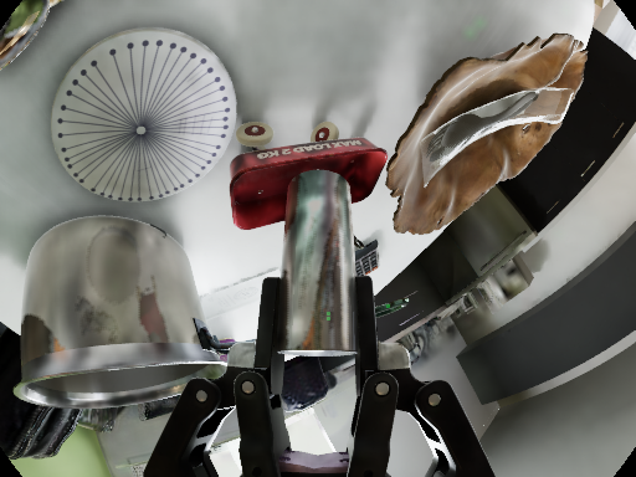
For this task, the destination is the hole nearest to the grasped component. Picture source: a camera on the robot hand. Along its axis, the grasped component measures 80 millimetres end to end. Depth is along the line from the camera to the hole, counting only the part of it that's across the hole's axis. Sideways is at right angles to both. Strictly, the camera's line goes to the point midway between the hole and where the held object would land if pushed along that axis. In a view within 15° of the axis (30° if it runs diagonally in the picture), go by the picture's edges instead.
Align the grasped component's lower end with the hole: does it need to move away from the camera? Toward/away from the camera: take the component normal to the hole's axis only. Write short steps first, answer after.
Leading end at [319, 190], hole at [315, 188]
Gap along the axis ≈ 11.3 mm
Pushed straight in, it lands at [310, 176]
Its miss has a component of 13.3 px toward the camera
Scale that way ≈ 1.09 px/mm
Offset = 13.3 / 1.09 = 12.2 mm
So: yes
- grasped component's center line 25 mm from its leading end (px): [318, 231]
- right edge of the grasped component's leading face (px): [348, 183]
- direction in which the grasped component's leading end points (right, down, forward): [0.01, -0.87, 0.48]
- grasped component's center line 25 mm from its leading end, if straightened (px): [341, 226]
